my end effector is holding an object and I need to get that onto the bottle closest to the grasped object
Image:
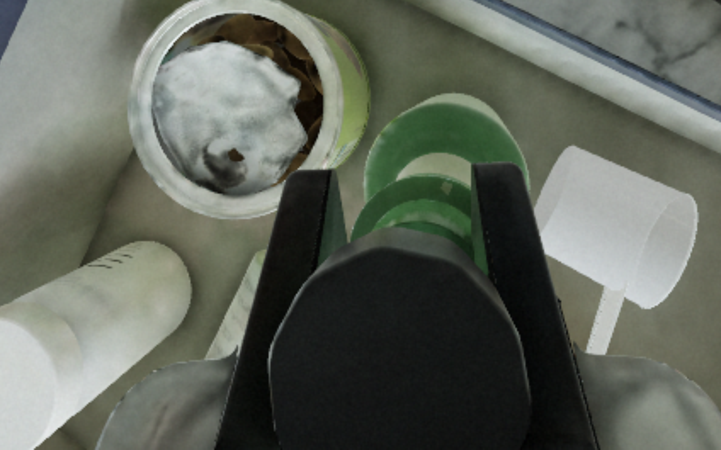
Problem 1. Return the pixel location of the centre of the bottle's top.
(419, 290)

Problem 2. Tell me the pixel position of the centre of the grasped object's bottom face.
(402, 333)

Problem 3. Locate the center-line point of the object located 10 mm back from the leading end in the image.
(397, 368)

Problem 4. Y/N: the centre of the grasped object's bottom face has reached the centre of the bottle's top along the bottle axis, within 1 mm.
No

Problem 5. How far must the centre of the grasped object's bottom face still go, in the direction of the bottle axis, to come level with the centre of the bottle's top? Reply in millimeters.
22.0 mm

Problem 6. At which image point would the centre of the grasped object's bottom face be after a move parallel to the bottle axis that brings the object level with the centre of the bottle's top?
(420, 267)

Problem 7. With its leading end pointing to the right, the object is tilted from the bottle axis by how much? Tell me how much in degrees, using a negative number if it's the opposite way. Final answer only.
-2.0

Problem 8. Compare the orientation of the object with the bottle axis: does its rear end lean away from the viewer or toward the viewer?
Toward

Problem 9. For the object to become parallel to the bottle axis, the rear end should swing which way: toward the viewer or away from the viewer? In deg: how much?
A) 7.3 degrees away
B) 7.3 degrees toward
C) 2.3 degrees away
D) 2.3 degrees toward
A

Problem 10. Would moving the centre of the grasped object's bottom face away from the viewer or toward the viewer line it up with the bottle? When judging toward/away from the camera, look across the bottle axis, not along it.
Away

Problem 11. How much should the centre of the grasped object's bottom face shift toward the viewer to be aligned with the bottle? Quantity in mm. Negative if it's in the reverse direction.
-3.3
